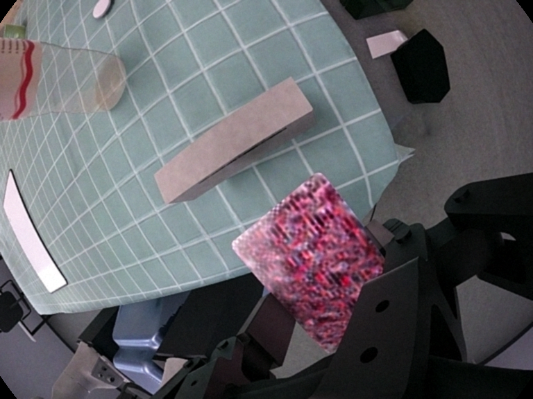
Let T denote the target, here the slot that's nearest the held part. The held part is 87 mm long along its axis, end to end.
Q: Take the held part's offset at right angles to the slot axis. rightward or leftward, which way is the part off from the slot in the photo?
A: rightward
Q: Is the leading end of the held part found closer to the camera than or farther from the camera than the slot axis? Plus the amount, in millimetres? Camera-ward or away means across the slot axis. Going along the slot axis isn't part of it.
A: 11 mm closer
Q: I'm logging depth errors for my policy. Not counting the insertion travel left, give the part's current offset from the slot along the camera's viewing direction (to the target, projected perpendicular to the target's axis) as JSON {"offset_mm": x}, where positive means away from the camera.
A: {"offset_mm": -11}
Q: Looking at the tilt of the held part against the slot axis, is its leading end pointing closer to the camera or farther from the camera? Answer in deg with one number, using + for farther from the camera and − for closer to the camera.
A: 0
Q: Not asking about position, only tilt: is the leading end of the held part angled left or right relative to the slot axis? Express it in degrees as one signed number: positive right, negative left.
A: -12
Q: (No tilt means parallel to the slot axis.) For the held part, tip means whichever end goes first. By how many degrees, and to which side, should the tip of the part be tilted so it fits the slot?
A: 12° to the right
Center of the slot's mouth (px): (239,157)
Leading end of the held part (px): (271,209)
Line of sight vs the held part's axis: 89°
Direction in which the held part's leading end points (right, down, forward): [-0.64, -0.77, 0.06]
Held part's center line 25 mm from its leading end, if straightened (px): (295,257)
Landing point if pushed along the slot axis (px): (239,149)
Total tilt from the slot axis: 12°
